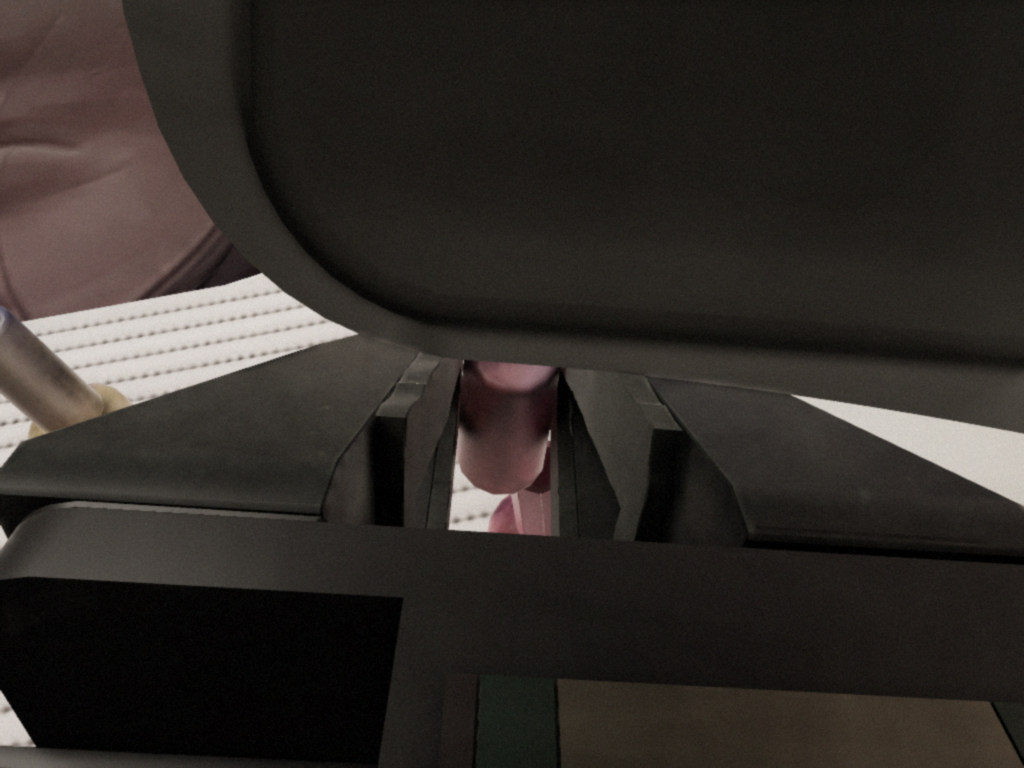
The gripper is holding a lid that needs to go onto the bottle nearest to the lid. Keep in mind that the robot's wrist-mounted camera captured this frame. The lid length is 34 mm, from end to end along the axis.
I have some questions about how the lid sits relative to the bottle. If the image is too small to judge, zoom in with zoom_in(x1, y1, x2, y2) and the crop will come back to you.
zoom_in(390, 300, 670, 580)
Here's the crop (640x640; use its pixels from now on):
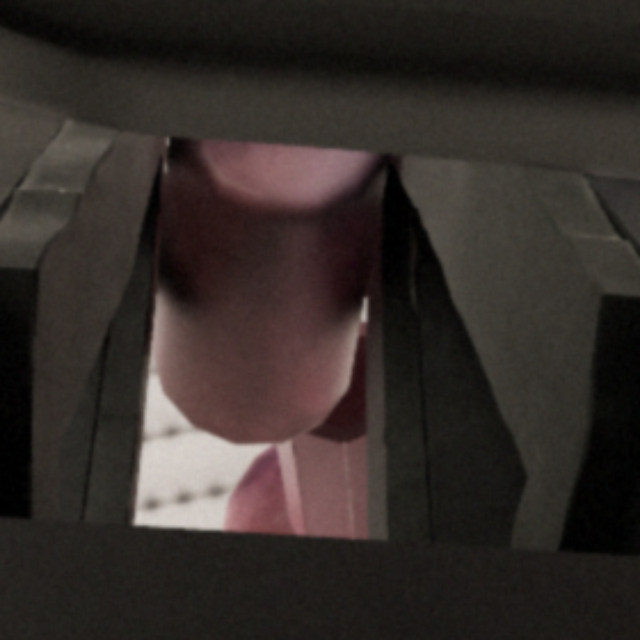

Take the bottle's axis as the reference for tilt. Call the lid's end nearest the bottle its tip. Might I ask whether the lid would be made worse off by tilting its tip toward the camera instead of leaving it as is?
No

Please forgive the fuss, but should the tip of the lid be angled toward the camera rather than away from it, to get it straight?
Yes

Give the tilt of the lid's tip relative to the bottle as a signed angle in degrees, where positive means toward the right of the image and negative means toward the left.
-8°

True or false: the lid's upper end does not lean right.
false

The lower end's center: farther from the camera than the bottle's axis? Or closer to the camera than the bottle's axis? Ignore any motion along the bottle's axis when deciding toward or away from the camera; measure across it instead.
closer

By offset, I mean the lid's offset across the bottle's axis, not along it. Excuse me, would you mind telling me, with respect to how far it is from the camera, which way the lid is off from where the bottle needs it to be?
Too near the camera

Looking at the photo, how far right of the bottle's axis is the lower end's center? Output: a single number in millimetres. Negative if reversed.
-7

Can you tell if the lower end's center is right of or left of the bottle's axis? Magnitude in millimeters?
left, 7 mm
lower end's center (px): (252,355)
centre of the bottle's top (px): (339,377)
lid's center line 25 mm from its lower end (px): (274,184)
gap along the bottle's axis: 10 mm
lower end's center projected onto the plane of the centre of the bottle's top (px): (262,410)
